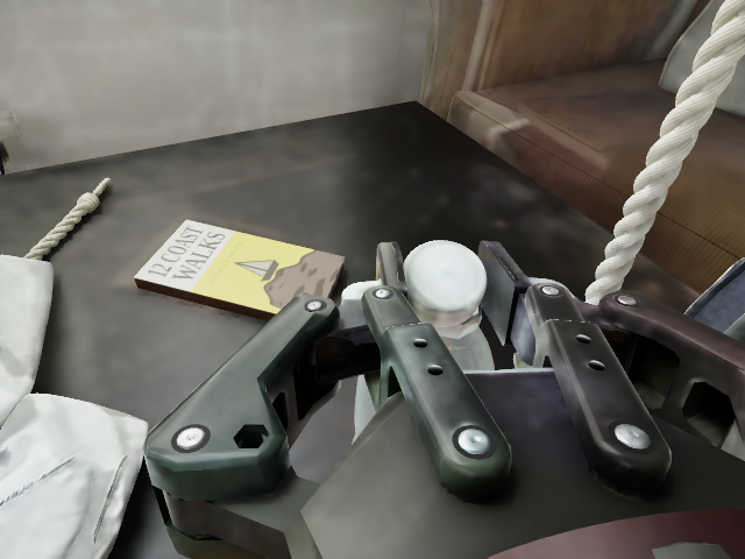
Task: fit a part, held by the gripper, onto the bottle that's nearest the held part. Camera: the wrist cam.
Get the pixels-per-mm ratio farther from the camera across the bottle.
1.9
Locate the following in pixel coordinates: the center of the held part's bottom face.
[439, 290]
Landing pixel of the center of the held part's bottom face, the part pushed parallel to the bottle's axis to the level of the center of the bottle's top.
[437, 299]
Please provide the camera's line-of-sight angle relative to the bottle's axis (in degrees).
46
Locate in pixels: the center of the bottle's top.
[451, 299]
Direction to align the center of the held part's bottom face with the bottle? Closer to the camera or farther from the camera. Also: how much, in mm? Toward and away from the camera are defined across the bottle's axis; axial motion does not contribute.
2 mm farther
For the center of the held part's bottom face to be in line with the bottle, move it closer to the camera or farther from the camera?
Farther
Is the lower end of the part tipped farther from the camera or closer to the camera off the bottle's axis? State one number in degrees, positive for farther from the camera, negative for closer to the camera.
16
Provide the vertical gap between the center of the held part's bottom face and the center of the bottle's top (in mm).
5
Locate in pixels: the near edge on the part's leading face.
[428, 325]
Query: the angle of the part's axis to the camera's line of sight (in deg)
31
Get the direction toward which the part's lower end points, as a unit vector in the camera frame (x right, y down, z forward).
[-0.02, 0.51, 0.86]
